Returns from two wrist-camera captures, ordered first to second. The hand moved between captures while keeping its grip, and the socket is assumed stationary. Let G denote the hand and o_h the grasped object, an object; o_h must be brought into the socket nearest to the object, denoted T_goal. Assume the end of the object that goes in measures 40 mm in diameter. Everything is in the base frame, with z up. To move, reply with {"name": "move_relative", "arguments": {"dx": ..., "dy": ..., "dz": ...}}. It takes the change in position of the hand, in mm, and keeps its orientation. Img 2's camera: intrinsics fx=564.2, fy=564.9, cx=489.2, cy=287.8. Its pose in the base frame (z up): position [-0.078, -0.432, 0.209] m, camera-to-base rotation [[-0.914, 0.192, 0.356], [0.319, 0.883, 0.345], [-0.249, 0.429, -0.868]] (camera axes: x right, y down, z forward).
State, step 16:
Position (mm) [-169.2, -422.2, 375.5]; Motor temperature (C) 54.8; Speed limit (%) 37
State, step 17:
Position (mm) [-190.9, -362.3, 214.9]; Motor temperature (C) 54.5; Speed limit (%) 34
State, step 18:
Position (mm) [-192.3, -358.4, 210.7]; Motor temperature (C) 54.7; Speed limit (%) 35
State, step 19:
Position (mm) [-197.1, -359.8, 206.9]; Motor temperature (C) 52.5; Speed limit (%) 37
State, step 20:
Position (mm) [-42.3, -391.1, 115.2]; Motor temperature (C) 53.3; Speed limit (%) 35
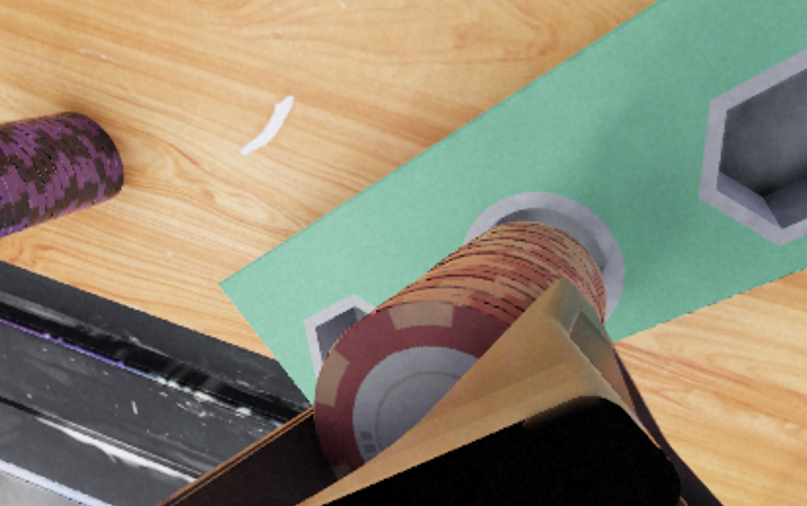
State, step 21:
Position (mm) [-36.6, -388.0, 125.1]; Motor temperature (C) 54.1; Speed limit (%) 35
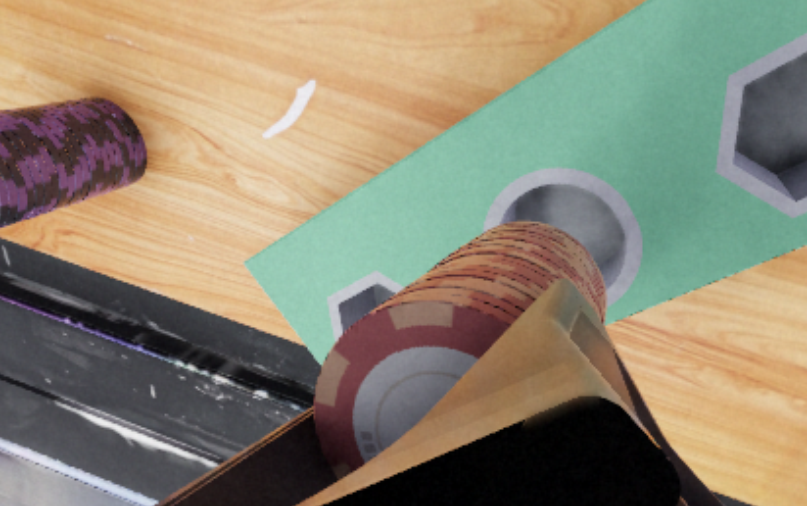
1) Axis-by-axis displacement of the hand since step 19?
[160.5, -28.2, -81.8]

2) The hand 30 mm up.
{"name": "move_relative", "arguments": {"dx": 0.0, "dy": 0.0, "dz": 30.0}}
